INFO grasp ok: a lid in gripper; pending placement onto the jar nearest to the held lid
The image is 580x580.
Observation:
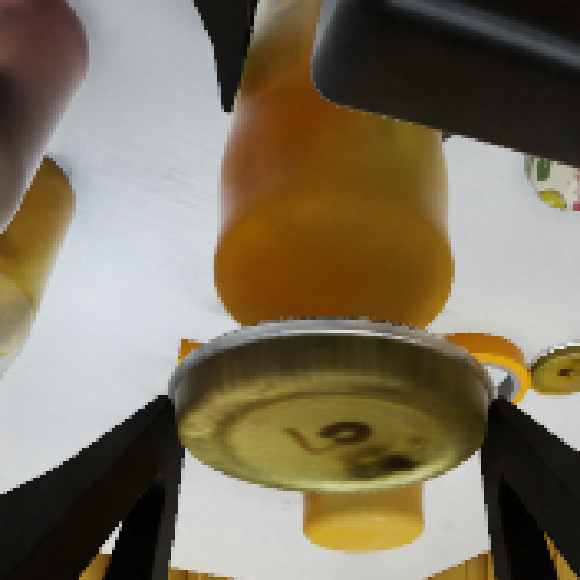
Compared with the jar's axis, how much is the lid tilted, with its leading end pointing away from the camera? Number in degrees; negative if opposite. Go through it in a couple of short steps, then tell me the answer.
Leading end at (331, 401)
10 mm back along its center line: (331, 452)
If it were straight, that would be at (331, 450)
The difference has a component of 1.7 px away from the camera
At about 2.46 px/mm, that's 1.7 / 2.46 = 0.7 mm
Its tail end leans asin(0.7 / 10) = 4° that way, so its leading end points towards the camera
Final answer: -4

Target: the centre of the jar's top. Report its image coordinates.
(333, 297)

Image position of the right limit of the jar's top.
(448, 297)

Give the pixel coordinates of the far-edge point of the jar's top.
(333, 362)

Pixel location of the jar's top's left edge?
(219, 297)

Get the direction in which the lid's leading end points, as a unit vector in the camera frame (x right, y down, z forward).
[0.00, -0.76, 0.65]

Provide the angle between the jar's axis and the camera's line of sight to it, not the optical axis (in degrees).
50°
